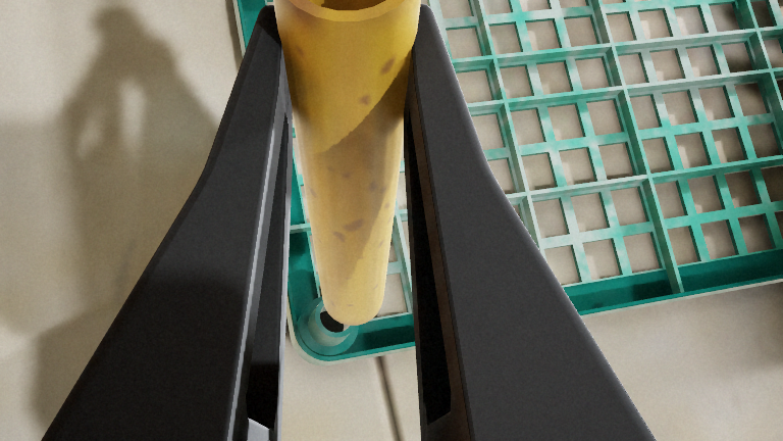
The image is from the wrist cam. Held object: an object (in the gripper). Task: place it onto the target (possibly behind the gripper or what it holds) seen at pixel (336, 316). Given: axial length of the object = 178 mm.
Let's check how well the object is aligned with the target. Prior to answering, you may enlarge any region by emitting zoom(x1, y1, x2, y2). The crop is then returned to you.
zoom(290, 230, 430, 370)
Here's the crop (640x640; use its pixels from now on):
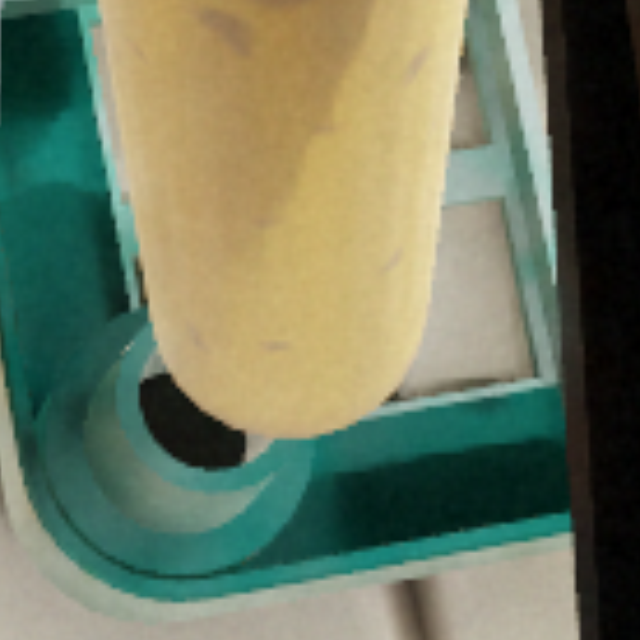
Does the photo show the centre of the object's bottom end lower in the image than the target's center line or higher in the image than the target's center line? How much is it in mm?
0.7 mm higher
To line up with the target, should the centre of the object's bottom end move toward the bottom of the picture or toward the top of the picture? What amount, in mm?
0.7 mm down
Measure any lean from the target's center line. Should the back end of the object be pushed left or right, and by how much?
Right, 9°
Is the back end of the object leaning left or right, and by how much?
Left, 9°
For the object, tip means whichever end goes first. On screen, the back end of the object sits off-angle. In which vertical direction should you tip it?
Down
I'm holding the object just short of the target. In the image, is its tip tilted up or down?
Down
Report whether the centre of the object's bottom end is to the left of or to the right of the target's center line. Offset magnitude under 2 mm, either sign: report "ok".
ok
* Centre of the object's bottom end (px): (289,301)
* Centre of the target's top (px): (213,395)
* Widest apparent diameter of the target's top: 197 px
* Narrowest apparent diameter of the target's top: 192 px
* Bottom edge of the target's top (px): (212,494)
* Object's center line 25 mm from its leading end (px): (287,209)
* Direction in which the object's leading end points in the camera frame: [-0.04, 0.32, 0.95]
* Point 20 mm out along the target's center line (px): (248,351)
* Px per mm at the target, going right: 12.5
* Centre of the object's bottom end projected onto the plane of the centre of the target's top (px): (221,386)
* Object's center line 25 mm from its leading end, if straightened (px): (346,229)
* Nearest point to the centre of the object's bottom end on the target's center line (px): (280,311)
